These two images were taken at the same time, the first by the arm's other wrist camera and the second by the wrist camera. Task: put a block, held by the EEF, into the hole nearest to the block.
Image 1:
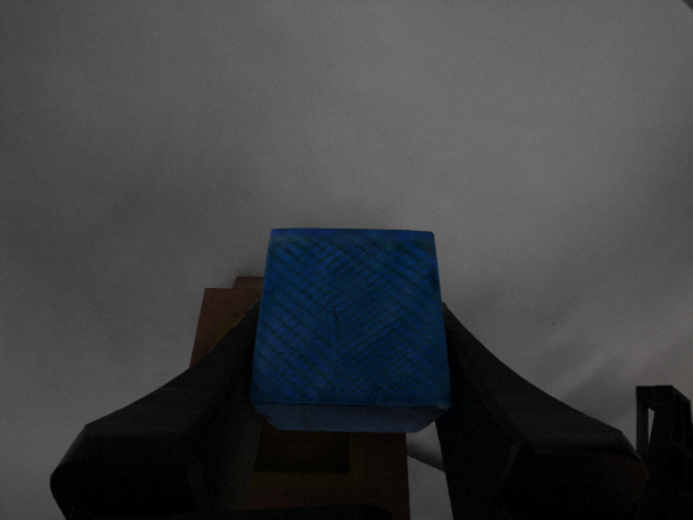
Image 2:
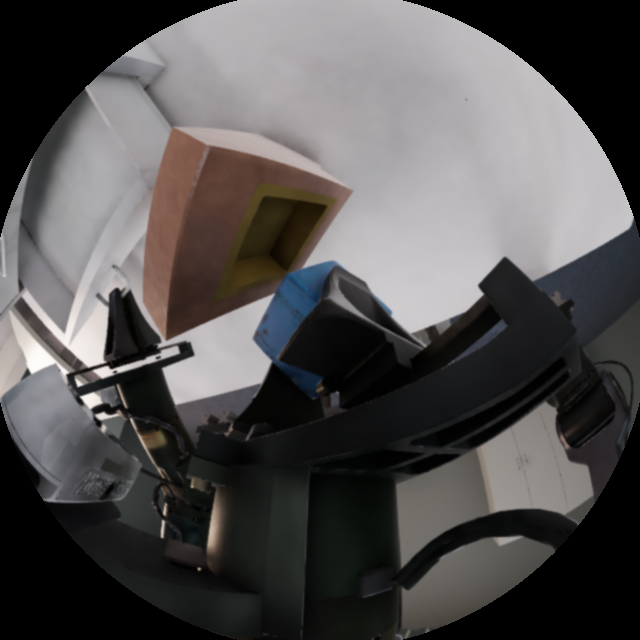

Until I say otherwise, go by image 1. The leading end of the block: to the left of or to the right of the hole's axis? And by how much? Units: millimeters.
right, 25 mm
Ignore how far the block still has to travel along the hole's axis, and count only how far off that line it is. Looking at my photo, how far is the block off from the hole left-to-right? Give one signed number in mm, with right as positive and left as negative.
+25 mm
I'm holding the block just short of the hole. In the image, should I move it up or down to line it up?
down
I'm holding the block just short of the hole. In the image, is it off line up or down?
up
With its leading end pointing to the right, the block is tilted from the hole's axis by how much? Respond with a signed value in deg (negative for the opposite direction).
1.3
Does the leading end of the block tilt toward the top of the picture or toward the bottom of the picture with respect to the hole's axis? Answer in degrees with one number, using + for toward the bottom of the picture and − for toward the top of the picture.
0.4
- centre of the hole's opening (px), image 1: [285, 396]
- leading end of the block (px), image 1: [348, 358]
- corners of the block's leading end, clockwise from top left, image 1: [288, 295], [410, 297], [419, 433], [275, 430]
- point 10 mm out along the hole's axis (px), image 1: [282, 390]
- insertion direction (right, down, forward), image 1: [-0.03, 0.49, 0.87]
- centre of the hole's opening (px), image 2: [278, 243]
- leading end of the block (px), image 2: [293, 296]
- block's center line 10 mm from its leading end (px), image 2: [305, 308]
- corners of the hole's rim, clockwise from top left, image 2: [263, 195], [328, 205], [286, 272], [223, 292]
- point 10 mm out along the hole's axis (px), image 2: [291, 255]
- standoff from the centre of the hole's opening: 20 mm
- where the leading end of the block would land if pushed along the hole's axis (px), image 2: [271, 275]
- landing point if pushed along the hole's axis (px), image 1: [347, 372]
